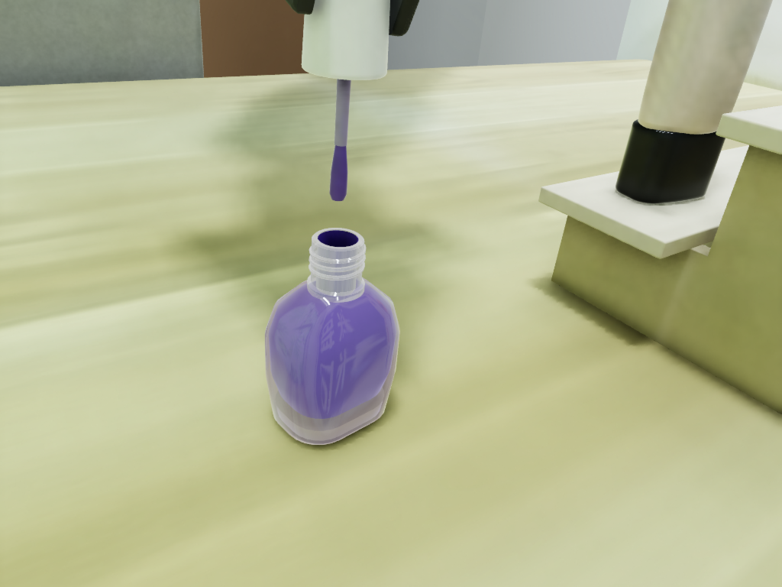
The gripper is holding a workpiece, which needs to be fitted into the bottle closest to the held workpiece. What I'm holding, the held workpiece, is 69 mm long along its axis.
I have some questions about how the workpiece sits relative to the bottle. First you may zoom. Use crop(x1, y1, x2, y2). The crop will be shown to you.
crop(150, 10, 420, 280)
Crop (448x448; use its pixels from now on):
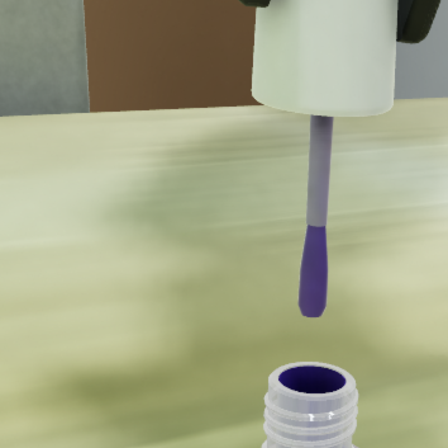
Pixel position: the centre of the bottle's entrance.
(312, 378)
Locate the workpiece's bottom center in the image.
(311, 314)
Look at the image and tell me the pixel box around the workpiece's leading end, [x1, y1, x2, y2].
[297, 308, 326, 319]
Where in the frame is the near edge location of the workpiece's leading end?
(311, 319)
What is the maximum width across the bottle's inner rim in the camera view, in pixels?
66 px
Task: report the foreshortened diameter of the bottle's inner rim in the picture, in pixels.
28 px
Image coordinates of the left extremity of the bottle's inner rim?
(279, 376)
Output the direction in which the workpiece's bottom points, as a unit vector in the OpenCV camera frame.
[-0.09, 0.87, 0.49]
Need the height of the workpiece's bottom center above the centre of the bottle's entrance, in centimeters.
0.82 cm
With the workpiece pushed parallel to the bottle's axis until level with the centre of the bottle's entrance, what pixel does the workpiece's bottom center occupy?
(309, 369)
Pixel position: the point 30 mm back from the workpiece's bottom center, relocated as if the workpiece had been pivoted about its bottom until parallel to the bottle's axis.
(322, 81)
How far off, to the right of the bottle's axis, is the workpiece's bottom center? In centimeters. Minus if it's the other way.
-0.05
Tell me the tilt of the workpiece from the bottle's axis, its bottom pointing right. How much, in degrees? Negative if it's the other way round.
0
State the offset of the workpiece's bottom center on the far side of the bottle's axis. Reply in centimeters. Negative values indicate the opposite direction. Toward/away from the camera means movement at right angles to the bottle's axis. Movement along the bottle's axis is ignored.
0.29
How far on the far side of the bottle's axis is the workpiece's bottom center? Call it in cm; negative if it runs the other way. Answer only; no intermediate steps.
0.29
